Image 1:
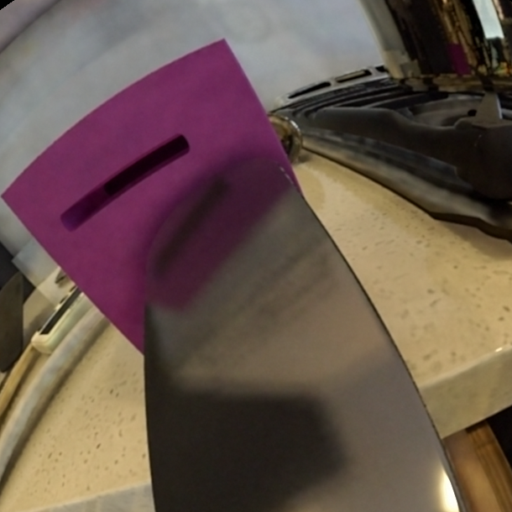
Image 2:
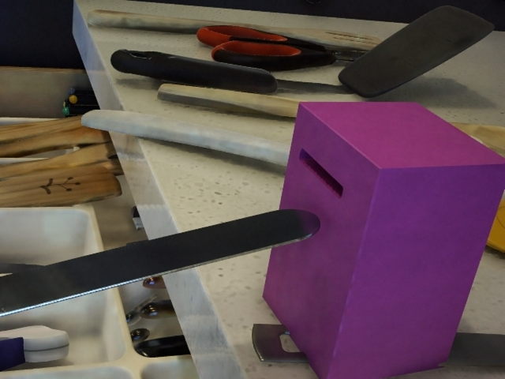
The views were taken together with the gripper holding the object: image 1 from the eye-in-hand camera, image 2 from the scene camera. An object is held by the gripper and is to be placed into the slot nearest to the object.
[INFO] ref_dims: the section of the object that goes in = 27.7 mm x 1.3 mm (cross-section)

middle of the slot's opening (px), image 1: [120, 182]
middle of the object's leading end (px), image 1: [202, 186]
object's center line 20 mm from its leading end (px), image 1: [212, 244]
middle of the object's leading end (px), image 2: [317, 217]
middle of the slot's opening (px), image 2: [319, 172]
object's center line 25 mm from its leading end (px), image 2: [244, 235]
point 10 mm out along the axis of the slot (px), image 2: [294, 173]
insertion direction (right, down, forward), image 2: [0.91, -0.05, 0.41]
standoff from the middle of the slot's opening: 6.5 mm
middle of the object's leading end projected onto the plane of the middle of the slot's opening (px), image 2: [334, 216]
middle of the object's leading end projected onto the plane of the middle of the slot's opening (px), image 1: [201, 181]
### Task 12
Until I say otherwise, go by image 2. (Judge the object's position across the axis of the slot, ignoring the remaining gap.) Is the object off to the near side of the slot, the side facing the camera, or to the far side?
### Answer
near
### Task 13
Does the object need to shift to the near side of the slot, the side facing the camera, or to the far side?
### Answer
far
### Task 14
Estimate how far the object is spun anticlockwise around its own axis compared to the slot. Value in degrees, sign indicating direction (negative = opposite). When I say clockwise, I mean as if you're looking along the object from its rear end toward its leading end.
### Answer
11
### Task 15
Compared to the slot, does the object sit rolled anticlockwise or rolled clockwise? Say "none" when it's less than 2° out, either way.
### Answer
anticlockwise
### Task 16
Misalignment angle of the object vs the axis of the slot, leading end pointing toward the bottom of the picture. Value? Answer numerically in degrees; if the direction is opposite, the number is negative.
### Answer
-10
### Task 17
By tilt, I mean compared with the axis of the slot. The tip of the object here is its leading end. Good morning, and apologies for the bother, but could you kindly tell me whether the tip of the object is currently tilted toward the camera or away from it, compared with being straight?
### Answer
Toward
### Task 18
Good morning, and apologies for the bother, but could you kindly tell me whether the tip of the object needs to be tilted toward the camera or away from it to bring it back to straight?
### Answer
Away
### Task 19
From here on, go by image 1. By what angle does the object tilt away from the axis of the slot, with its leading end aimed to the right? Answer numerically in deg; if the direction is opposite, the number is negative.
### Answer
-1
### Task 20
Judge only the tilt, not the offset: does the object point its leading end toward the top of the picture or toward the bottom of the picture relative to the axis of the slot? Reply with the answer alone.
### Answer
up
